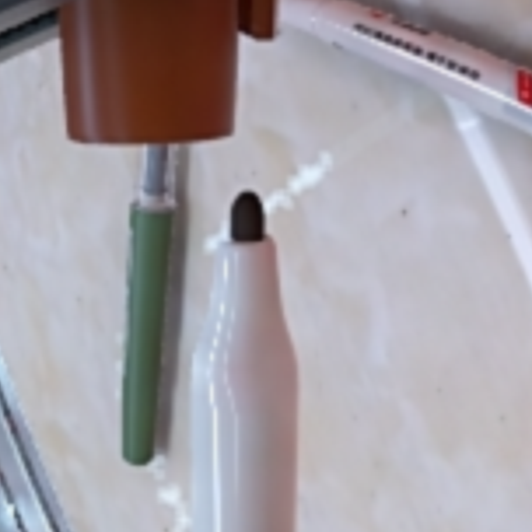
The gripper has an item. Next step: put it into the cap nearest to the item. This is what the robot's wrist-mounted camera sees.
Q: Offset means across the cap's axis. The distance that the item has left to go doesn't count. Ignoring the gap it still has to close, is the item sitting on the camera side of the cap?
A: No
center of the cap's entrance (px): [150, 136]
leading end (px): [247, 190]
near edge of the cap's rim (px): [146, 144]
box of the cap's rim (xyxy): [77, 129, 223, 144]
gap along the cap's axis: 4 mm
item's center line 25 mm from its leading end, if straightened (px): [248, 511]
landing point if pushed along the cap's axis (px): [247, 130]
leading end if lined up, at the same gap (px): [152, 199]
